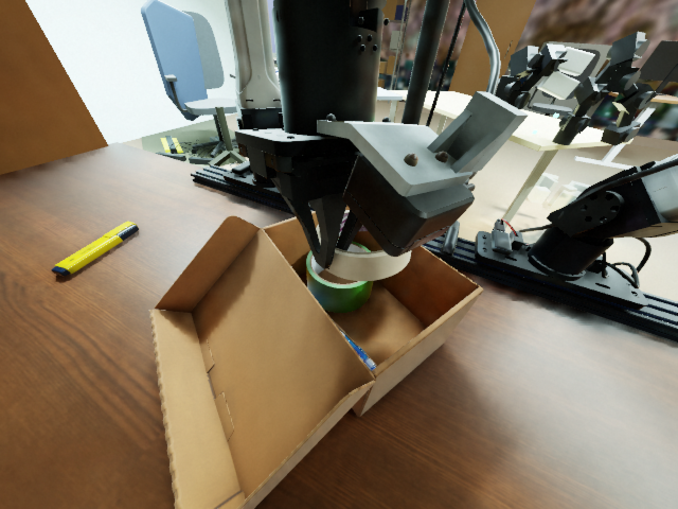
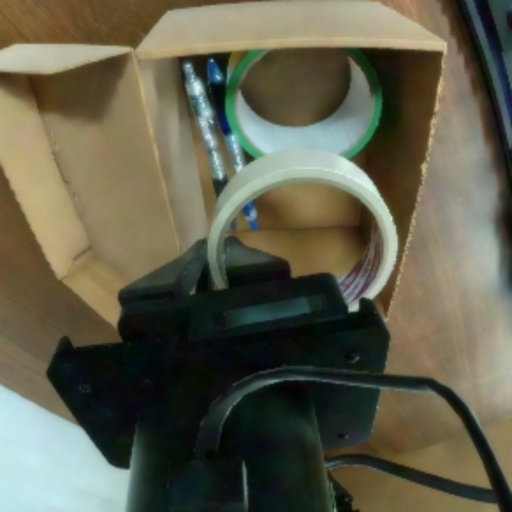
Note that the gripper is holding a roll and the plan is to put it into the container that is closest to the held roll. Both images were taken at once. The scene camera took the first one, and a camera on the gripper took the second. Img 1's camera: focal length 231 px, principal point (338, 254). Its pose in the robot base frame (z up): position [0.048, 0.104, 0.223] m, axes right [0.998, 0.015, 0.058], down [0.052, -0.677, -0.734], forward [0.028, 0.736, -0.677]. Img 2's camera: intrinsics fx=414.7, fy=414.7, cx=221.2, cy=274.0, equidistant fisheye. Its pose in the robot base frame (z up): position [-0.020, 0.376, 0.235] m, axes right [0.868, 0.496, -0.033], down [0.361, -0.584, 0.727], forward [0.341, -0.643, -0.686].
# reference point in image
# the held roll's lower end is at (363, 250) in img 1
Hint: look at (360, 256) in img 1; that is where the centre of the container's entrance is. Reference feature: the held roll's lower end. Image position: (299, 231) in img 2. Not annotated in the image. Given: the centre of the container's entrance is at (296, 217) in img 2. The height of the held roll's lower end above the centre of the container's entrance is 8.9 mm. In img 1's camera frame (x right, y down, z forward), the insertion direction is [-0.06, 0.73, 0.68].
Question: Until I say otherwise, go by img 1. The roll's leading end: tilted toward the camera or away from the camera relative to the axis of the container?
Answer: toward
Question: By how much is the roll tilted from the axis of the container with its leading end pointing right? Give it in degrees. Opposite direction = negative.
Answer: 8.1
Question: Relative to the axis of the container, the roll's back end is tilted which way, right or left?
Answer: left
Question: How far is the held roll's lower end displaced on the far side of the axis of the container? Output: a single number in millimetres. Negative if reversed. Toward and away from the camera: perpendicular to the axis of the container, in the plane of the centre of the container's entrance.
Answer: -1.0
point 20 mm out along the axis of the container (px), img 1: (362, 241)
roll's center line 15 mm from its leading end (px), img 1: (363, 237)
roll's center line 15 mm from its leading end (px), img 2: (302, 246)
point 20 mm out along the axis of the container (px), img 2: (300, 242)
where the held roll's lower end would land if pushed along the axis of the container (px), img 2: (297, 220)
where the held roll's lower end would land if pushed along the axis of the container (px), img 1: (361, 257)
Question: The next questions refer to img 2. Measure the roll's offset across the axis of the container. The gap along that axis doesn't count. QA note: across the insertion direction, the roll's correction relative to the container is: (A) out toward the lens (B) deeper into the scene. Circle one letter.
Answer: A
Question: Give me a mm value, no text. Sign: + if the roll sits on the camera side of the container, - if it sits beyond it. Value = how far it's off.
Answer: -2.0
